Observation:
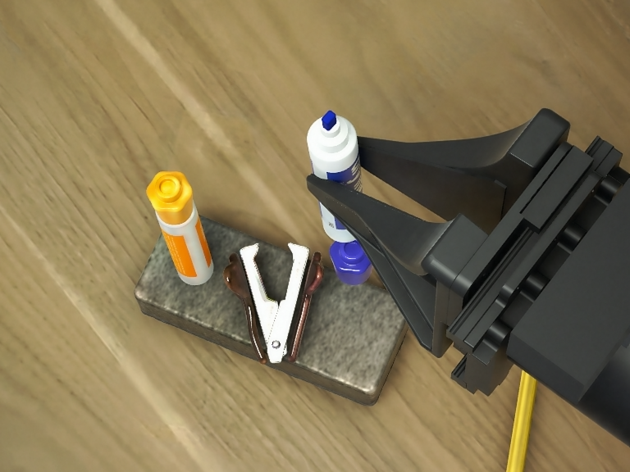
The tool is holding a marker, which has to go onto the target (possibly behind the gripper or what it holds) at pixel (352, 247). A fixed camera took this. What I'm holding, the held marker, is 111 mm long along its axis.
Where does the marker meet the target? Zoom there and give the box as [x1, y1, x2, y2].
[290, 170, 390, 270]
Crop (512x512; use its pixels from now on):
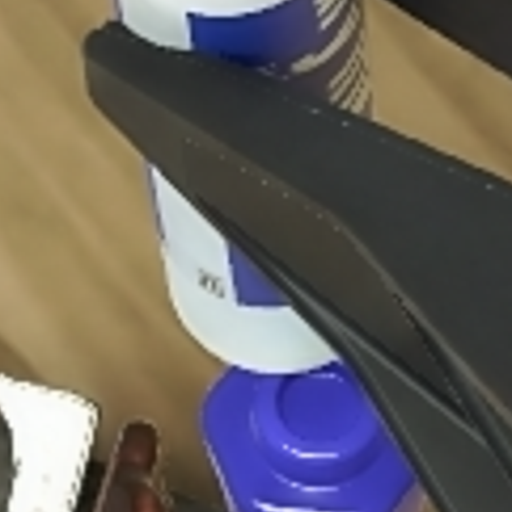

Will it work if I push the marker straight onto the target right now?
Not yet. Shift the marker 2.2 mm right and 0.9 mm toward the camera. Then slide it straight on.
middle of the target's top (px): (319, 399)
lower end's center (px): (281, 268)
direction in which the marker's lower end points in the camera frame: [0.07, 0.32, 0.95]
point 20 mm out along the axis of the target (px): (314, 324)
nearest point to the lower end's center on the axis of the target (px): (310, 276)
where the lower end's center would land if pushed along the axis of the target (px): (291, 391)
